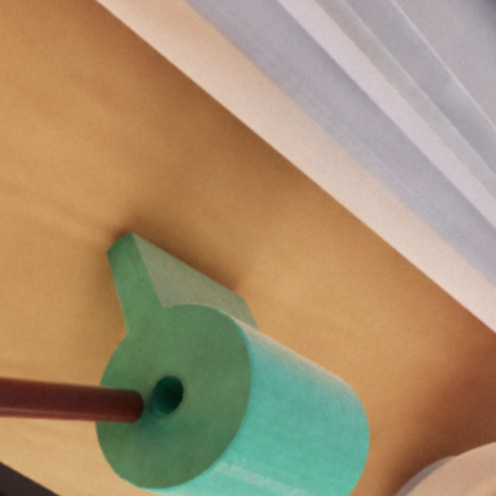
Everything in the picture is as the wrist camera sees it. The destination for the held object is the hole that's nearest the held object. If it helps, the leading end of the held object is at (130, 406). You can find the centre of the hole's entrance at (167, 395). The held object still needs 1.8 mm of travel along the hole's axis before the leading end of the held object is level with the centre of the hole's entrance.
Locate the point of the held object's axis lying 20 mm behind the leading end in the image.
(56, 400)
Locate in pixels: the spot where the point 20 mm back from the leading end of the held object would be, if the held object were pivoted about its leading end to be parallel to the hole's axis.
(55, 376)
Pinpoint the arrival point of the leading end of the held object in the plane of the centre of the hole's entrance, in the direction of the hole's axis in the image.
(136, 408)
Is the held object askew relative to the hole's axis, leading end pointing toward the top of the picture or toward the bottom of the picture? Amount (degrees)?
11 degrees up
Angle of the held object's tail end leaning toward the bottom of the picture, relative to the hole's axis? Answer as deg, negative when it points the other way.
11
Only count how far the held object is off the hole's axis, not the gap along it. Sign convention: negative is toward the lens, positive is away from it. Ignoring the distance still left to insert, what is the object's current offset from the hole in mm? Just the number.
5.6
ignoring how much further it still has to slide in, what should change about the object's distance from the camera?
make it closer
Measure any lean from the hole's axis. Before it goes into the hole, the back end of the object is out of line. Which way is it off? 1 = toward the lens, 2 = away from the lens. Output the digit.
1
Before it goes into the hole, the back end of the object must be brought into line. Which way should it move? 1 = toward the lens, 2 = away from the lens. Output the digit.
2
